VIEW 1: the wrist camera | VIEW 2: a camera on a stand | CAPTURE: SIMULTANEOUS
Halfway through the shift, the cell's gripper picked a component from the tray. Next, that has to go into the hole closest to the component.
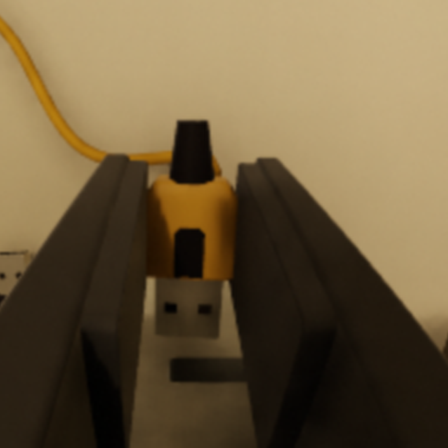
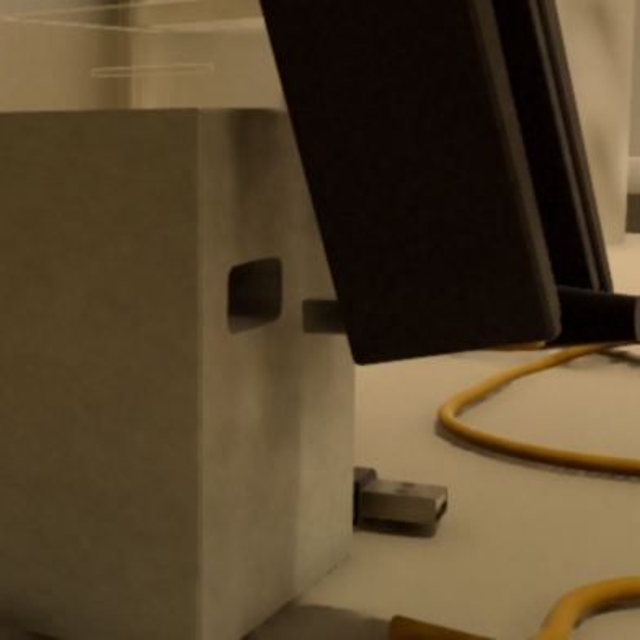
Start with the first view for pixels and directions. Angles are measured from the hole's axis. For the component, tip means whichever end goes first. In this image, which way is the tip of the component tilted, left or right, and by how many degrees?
Left, 2 degrees

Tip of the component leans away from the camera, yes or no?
Yes

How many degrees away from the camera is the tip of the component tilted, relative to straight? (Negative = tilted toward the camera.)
3°

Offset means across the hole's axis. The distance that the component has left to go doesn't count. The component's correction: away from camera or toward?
Toward the camera.

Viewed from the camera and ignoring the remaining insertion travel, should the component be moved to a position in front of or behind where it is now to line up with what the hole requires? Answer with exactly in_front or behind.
in_front

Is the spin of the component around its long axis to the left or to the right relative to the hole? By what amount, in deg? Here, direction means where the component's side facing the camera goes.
Left, 2°

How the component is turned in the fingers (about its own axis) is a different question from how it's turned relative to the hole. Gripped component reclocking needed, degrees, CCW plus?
+6°

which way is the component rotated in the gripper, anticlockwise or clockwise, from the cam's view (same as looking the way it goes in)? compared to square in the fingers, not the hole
clockwise
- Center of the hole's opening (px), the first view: (214, 369)
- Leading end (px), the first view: (187, 331)
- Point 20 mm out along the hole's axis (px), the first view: (217, 272)
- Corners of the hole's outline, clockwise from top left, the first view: (169, 356), (258, 356), (263, 381), (165, 382)
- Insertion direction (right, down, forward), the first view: [0.02, 0.99, 0.11]
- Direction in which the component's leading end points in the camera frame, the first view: [0.00, 0.99, 0.17]
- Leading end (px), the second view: (320, 312)
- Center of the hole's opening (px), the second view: (255, 294)
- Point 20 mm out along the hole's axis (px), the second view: (405, 303)
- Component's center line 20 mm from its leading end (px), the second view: (472, 315)
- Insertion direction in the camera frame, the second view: [-0.83, -0.05, 0.56]
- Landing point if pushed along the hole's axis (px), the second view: (271, 309)
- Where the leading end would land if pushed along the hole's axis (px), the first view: (187, 362)
